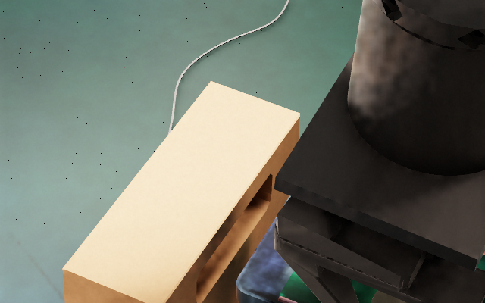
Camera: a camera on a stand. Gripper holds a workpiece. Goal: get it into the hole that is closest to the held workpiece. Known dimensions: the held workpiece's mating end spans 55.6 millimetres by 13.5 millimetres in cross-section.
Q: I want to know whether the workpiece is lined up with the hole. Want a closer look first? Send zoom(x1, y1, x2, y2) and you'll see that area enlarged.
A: zoom(60, 33, 330, 303)
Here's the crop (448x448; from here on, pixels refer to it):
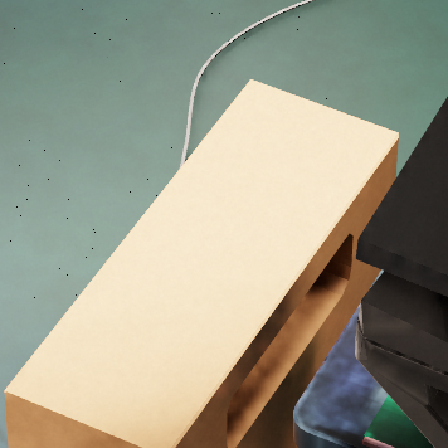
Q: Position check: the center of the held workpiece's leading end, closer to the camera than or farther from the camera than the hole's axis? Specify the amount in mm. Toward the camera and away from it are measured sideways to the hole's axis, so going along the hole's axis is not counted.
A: 1.6 mm closer
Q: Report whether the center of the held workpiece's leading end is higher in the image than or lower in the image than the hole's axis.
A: higher
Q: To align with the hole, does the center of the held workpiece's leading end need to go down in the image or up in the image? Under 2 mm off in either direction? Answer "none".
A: down
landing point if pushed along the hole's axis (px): (294, 328)
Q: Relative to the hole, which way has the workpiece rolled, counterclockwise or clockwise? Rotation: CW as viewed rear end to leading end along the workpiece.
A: counterclockwise
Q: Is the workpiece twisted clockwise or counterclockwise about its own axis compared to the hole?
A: counterclockwise
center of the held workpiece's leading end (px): (341, 347)
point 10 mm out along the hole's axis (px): (331, 357)
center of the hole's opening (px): (291, 341)
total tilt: 0.7 degrees
